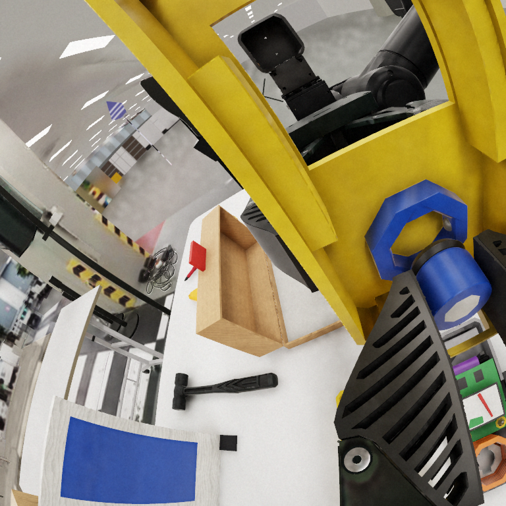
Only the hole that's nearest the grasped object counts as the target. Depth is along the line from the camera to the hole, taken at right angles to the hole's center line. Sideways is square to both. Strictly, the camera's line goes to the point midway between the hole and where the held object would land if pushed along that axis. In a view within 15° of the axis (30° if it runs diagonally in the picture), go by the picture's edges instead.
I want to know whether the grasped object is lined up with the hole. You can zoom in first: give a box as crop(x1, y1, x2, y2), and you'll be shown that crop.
crop(340, 180, 500, 340)
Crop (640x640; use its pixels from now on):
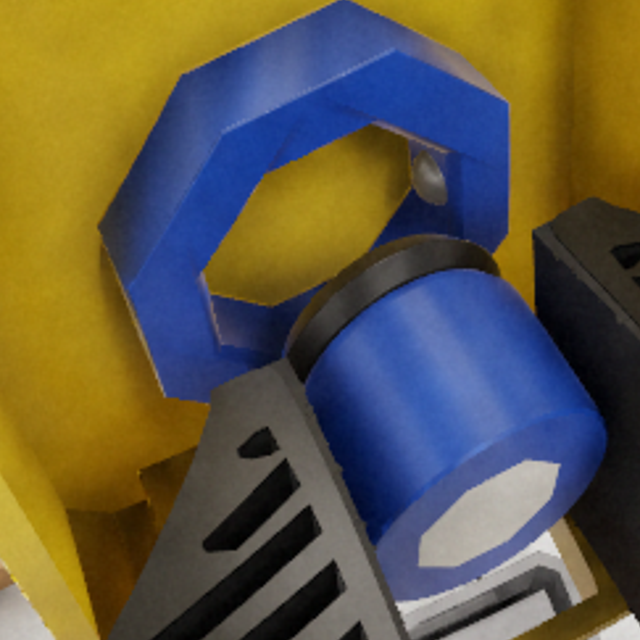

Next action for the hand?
Move the grasped object 4.8 mm toward the viewer. Then slide it straight in.
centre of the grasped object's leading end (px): (381, 324)
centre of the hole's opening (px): (338, 260)
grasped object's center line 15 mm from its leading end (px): (463, 468)
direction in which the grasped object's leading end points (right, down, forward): [0.01, -0.67, 0.74]
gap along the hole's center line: 4.4 mm
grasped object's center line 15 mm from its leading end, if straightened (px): (463, 467)
